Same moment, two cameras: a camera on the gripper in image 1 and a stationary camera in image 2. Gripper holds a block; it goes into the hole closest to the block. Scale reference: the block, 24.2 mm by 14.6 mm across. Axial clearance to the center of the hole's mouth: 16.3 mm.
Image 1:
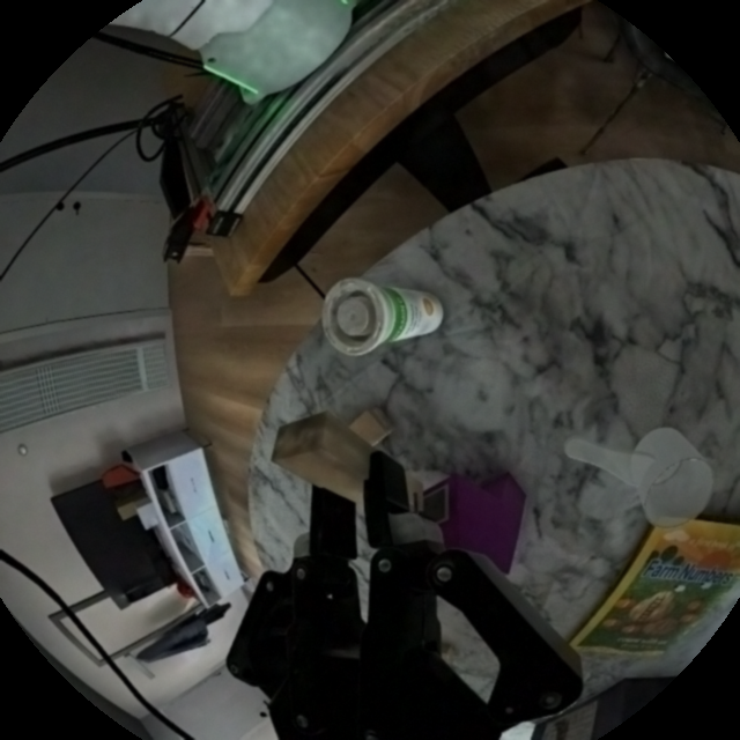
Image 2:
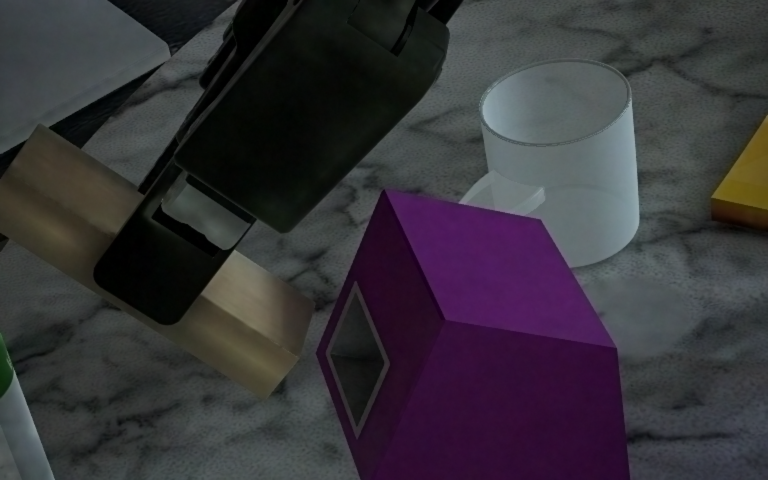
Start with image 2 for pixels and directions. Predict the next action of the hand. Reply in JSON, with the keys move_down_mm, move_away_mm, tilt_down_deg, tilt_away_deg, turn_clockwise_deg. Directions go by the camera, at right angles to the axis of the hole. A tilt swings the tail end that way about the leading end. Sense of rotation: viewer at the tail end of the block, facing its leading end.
{"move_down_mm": -0.6, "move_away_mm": 0.5, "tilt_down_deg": 24, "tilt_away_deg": -9, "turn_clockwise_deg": -5}

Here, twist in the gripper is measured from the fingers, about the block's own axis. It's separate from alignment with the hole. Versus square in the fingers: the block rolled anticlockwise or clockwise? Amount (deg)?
6 degrees clockwise

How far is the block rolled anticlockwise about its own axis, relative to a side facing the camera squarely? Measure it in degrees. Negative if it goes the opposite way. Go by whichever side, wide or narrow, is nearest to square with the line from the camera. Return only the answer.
-32
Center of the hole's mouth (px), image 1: (425, 512)
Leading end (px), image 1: (401, 500)
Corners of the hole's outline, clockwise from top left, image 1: (408, 506), (444, 487), (444, 518), (406, 534)
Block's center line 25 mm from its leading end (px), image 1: (376, 486)
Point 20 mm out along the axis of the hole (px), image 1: (397, 497)
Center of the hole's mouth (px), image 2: (356, 358)
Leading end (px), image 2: (291, 351)
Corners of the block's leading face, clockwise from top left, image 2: (316, 302), (300, 358), (264, 401), (282, 344)
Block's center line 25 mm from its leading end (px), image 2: (199, 291)
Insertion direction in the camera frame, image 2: [0.91, 0.17, 0.39]
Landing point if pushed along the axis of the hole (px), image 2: (356, 360)
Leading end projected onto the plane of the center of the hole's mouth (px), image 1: (424, 512)

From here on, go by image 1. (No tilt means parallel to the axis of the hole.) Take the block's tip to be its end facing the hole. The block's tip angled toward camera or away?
away

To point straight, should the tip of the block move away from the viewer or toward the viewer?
toward
